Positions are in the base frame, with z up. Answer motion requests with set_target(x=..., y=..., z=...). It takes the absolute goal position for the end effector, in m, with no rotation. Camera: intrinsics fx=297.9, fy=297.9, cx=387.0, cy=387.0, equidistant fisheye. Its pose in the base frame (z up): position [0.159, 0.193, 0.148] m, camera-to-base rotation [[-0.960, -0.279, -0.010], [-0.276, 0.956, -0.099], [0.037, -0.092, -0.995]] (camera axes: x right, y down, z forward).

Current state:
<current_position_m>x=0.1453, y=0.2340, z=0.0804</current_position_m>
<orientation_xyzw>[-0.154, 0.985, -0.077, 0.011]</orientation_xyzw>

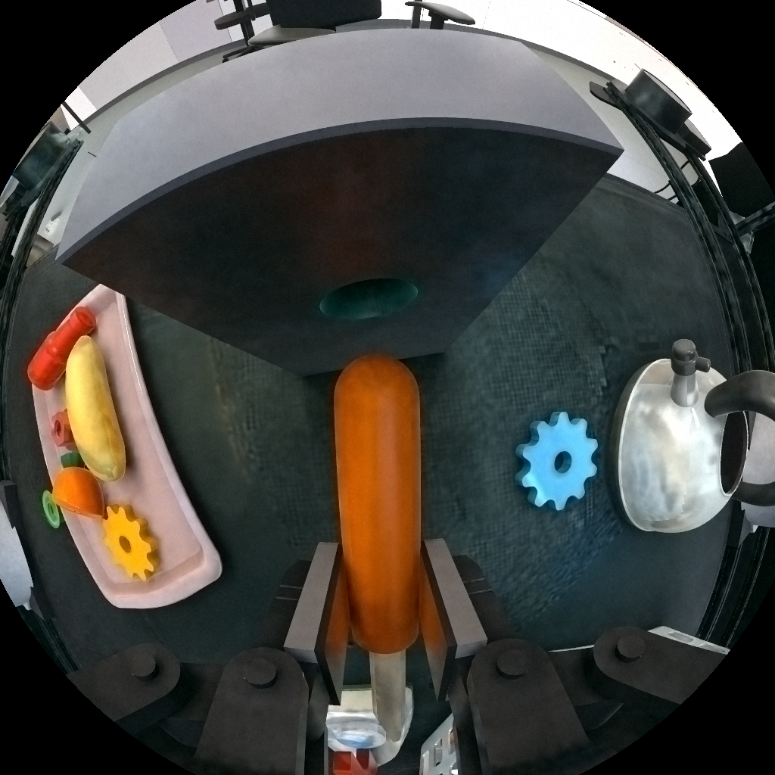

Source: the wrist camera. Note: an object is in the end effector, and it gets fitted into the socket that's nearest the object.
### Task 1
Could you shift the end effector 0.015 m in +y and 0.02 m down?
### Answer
set_target(x=0.1453, y=0.2490, z=0.0604)

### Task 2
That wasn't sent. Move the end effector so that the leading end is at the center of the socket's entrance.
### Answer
set_target(x=0.1501, y=0.2231, z=0.0820)
